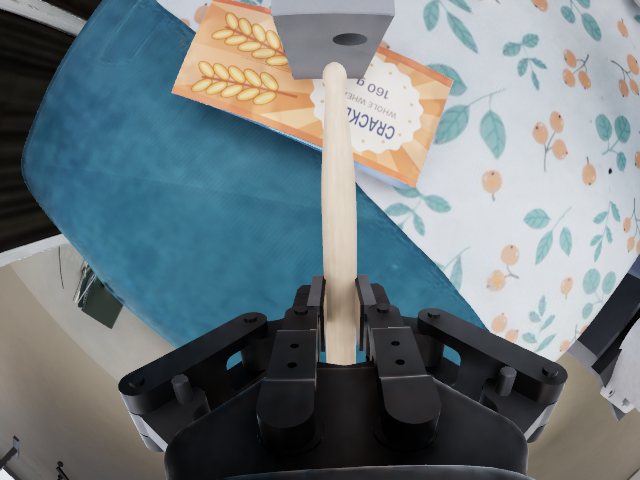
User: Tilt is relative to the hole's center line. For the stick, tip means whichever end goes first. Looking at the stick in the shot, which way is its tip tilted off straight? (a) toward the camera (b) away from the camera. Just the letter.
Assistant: b
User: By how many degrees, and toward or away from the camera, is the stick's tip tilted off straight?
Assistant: 2 degrees, away from the camera.
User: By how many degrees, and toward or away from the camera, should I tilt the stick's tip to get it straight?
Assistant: 2 degrees, toward the camera.
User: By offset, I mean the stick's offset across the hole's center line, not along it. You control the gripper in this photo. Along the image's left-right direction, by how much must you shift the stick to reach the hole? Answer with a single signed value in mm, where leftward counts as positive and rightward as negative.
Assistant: -8 mm
